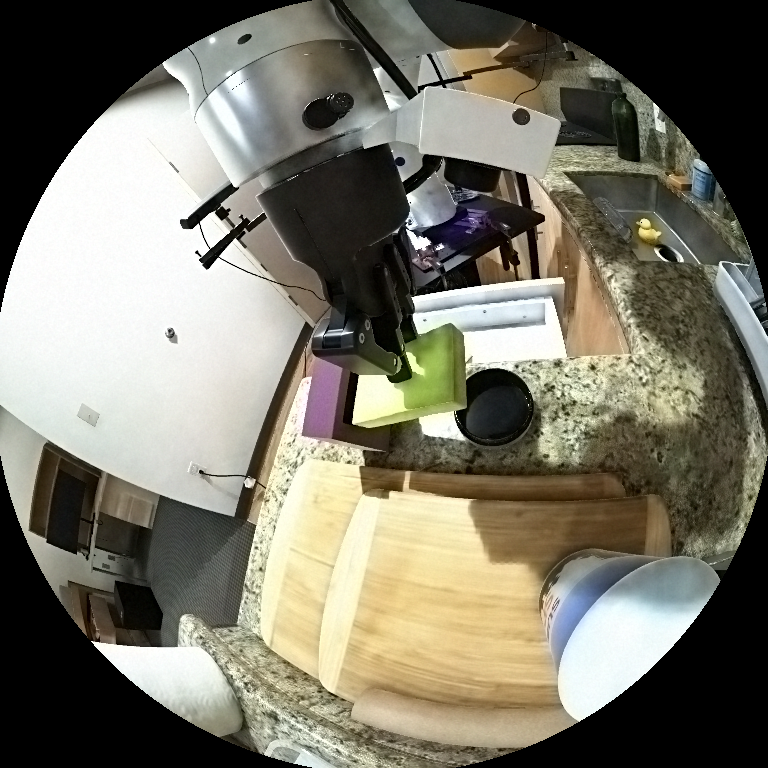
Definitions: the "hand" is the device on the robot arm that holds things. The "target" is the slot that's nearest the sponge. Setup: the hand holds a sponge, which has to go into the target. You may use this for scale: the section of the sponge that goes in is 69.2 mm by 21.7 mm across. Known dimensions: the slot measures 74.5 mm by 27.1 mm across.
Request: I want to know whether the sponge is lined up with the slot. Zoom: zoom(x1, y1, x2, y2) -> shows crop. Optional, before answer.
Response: zoom(290, 300, 500, 510)
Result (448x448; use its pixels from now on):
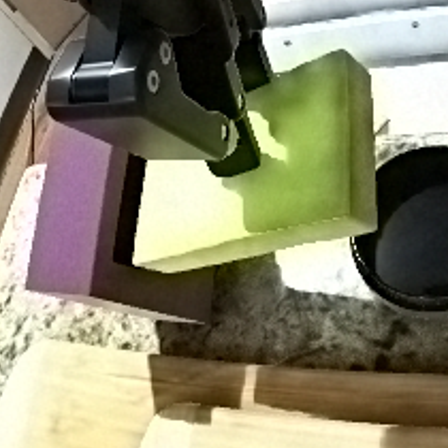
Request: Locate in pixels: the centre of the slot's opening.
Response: [138, 193]
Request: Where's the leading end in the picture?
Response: [156, 202]
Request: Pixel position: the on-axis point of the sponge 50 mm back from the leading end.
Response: [231, 179]
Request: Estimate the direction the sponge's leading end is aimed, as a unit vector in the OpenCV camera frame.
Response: [-0.68, 0.23, 0.69]
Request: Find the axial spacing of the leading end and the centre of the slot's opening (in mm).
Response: 11 mm
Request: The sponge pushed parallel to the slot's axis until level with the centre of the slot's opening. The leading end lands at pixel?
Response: [137, 203]
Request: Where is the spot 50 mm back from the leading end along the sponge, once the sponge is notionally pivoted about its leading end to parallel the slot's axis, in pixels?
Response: [252, 199]
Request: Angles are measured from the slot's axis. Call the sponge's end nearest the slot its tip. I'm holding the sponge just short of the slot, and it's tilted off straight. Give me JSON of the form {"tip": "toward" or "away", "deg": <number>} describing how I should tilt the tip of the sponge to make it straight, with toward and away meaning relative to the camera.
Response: {"tip": "toward", "deg": 17}
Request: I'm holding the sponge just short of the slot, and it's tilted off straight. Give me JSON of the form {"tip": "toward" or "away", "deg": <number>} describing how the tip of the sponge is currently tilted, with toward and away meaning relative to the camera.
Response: {"tip": "away", "deg": 17}
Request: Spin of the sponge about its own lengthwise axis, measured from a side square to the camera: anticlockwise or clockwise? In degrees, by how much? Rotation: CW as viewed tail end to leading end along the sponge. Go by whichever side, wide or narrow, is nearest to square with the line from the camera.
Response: clockwise, 31°
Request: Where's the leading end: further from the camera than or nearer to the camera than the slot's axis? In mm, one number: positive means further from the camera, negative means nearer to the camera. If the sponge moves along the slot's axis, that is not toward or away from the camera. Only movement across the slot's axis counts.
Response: -1
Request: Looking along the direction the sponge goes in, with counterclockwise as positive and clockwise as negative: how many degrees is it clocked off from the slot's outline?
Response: -4°
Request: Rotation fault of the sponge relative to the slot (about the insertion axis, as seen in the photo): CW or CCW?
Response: CW
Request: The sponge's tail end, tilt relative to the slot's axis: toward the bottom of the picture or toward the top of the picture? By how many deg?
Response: up, 10°
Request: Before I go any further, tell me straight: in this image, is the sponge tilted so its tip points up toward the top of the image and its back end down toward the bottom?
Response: No
